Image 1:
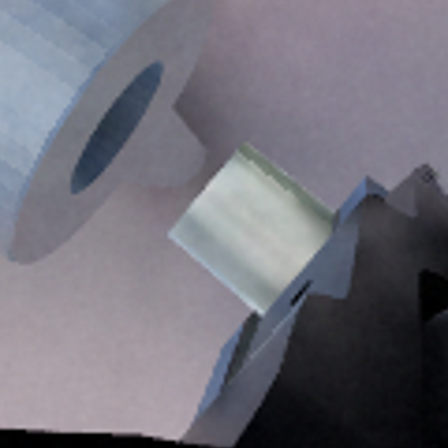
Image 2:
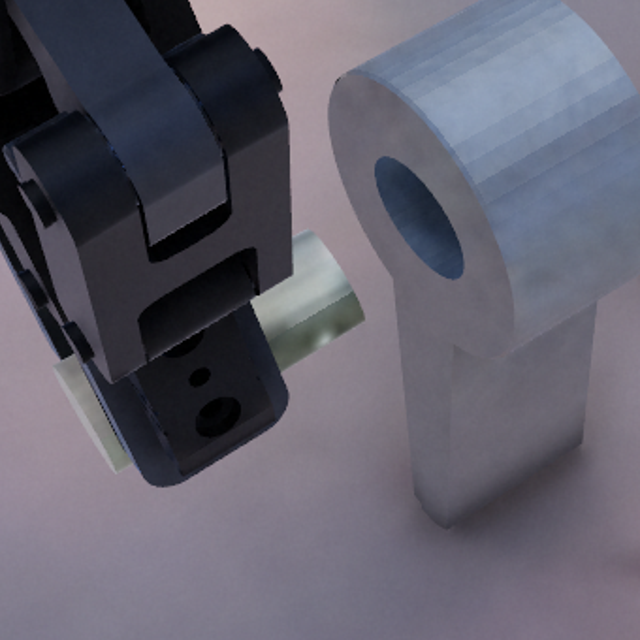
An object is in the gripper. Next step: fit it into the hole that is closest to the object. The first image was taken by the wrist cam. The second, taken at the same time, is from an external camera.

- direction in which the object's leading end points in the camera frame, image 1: [-0.76, -0.64, -0.10]
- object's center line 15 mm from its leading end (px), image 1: [293, 260]
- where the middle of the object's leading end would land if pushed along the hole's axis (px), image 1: [120, 128]
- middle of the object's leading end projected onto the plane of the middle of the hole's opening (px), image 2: [419, 227]
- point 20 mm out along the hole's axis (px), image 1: [240, 213]
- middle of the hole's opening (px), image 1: [116, 128]
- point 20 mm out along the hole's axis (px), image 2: [298, 286]
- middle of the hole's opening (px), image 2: [418, 218]
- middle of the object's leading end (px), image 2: [335, 275]
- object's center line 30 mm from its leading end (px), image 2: [142, 385]
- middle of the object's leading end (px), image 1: [206, 187]
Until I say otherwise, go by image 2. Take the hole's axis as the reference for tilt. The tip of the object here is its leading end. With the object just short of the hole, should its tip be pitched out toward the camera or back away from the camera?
Back away from the camera
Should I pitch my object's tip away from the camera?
Yes.
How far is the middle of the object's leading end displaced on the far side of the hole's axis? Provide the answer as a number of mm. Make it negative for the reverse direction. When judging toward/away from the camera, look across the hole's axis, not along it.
1.4
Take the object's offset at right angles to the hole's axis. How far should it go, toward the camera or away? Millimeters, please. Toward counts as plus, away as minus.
+1.4 mm
